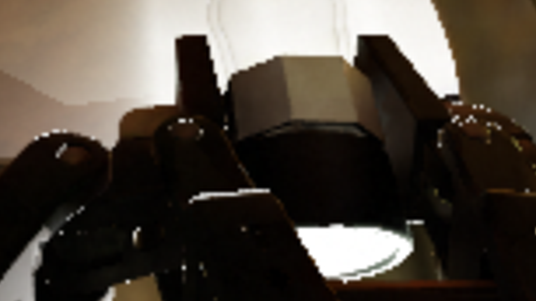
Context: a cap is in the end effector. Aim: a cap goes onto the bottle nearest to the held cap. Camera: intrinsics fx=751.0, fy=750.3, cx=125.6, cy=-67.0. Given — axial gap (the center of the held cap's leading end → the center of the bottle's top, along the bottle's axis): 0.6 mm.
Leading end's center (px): (296, 167)
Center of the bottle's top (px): (304, 155)
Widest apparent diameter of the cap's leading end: 183 px
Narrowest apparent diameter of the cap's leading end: 73 px
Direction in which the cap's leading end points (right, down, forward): [-0.02, -0.76, 0.65]
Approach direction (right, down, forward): [-0.02, -0.75, 0.66]
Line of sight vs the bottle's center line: 66°
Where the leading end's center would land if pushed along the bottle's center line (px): (296, 164)
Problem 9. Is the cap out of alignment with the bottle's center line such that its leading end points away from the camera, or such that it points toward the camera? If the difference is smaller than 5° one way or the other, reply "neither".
neither
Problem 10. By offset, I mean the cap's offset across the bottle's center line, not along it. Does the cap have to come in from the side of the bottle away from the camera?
Yes
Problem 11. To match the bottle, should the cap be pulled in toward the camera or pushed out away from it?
Pulled in
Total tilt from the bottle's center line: 1°
